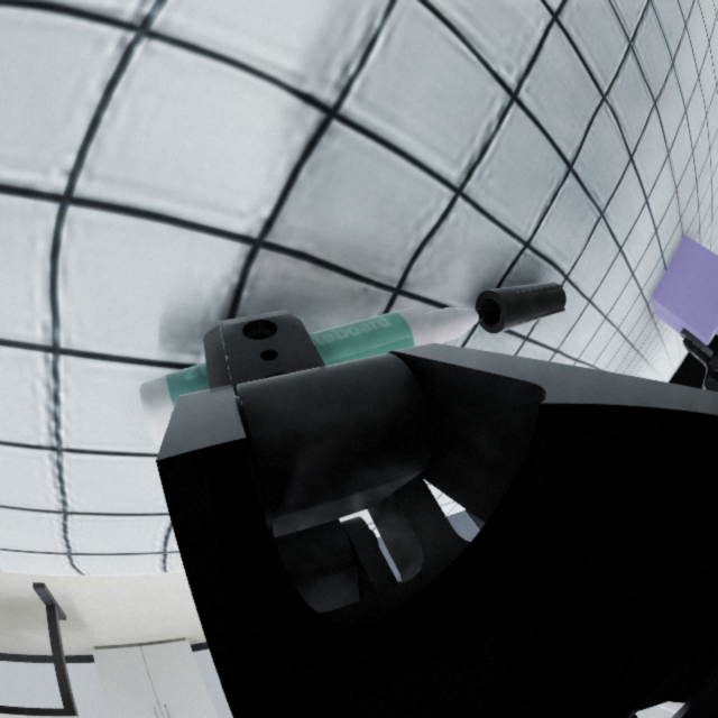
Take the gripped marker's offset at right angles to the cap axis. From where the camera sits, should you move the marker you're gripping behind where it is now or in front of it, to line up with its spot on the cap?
Behind
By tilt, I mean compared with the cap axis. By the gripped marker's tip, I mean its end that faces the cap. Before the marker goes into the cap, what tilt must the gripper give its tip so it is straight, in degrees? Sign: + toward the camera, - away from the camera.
+3°
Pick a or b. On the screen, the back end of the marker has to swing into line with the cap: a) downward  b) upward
b
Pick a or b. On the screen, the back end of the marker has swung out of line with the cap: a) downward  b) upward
a
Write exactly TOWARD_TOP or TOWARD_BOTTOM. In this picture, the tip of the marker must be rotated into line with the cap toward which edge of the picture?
TOWARD_BOTTOM
